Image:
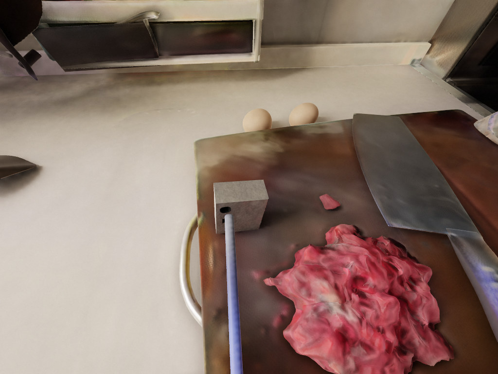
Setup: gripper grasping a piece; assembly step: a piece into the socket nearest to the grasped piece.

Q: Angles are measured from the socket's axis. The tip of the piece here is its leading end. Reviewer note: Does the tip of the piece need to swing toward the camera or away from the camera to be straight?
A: The tip needs to swing 7° away from the camera.
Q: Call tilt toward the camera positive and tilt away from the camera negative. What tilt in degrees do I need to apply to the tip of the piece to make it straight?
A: -7°
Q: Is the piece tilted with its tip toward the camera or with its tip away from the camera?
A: It's tilted 7° with its tip toward the camera.
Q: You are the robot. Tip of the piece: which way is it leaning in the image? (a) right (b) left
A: a
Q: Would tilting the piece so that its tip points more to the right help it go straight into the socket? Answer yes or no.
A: no
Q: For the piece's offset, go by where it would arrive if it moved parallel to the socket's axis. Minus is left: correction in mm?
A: -2.3 mm
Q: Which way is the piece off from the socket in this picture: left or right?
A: right
